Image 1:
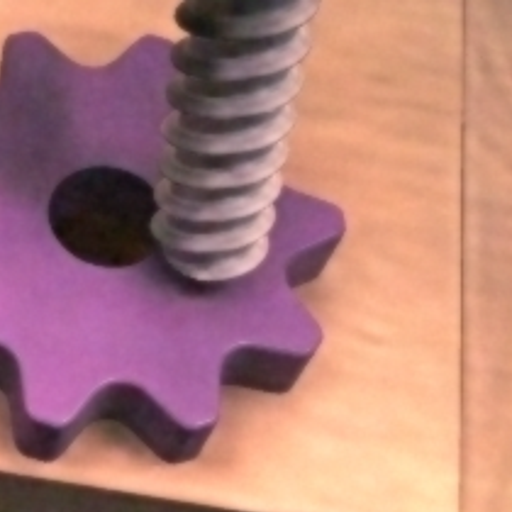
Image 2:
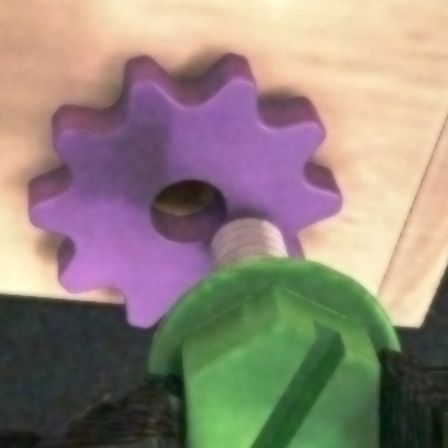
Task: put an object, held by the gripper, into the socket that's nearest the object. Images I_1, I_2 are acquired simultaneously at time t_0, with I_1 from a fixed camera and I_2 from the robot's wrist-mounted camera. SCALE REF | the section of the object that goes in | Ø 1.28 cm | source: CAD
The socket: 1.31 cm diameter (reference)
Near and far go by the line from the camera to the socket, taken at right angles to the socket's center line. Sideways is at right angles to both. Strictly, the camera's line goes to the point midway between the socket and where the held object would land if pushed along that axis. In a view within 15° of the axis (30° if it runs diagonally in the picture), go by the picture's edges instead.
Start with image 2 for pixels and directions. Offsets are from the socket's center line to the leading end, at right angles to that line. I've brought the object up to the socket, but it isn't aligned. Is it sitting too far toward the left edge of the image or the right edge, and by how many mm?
The right edge, 9.0 mm

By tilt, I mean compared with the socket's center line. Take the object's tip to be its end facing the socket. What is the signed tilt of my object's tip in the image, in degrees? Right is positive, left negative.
2°

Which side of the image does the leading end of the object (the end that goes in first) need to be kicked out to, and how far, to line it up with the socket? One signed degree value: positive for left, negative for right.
2°

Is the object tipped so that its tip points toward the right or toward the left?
Its tip points toward the right.

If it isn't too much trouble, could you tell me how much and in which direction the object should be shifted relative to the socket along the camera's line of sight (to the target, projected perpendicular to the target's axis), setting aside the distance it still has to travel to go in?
8.1 mm toward the camera

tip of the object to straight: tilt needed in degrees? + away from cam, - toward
-16°

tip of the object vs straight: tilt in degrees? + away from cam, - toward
+16°
